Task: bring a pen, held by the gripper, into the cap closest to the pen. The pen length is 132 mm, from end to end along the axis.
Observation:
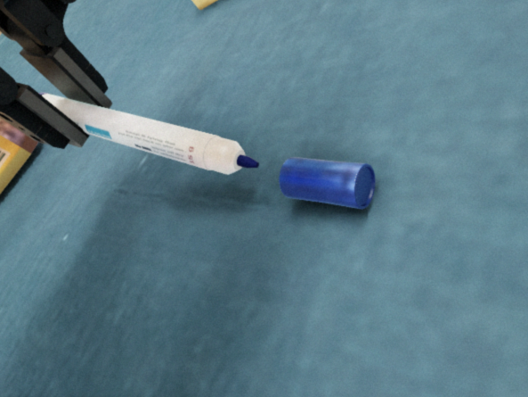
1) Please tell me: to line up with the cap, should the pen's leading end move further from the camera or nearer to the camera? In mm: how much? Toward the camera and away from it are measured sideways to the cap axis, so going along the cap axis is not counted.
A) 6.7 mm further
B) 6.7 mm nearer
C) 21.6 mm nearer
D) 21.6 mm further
A
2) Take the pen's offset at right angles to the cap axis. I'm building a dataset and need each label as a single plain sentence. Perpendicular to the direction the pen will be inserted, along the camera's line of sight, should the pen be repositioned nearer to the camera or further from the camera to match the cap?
It should be repositioned further from the camera.
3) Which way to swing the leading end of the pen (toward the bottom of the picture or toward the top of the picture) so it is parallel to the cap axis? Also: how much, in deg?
8 degrees up
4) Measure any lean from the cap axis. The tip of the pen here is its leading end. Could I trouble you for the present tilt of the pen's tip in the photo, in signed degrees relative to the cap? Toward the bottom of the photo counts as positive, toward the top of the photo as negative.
+8°
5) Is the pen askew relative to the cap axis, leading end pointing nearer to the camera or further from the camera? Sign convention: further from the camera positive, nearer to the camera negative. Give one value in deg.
14
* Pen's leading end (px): (257, 165)
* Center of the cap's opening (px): (291, 177)
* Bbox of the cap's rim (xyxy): [279, 158, 302, 195]
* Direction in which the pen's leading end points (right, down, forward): [0.87, 0.25, -0.42]
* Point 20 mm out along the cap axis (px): (251, 172)
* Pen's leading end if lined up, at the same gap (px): (268, 174)
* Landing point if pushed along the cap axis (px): (281, 167)
